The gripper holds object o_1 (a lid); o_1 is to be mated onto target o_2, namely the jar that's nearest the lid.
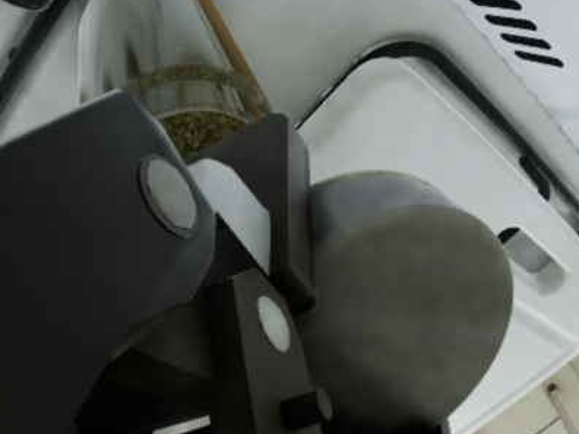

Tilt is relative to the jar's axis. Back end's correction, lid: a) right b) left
b
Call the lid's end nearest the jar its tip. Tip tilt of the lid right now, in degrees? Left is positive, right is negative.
+8°
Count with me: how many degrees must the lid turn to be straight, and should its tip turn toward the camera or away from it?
15 degrees, toward the camera.
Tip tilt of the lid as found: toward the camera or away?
As found, the tip is tilted 15° away from the camera.
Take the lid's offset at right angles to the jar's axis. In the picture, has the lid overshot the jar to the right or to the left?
It has overshot to the right.
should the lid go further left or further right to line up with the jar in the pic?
further left
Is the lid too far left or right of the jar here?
right
